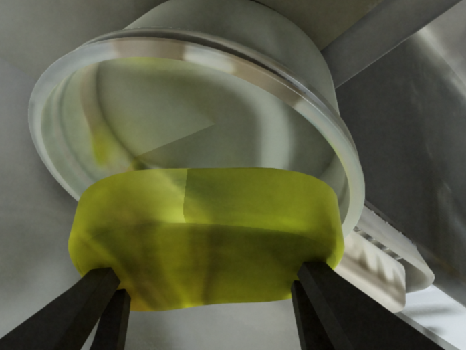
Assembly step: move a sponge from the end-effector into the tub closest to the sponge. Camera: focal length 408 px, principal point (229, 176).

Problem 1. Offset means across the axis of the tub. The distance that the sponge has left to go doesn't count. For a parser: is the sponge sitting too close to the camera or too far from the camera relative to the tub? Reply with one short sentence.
It is too close to the camera.
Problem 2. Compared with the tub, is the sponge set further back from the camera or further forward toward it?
Further forward
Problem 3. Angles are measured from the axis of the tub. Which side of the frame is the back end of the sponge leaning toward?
Right
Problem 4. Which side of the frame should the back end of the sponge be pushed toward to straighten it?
Left
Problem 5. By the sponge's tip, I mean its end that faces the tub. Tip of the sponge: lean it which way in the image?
Right
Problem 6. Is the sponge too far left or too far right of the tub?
right
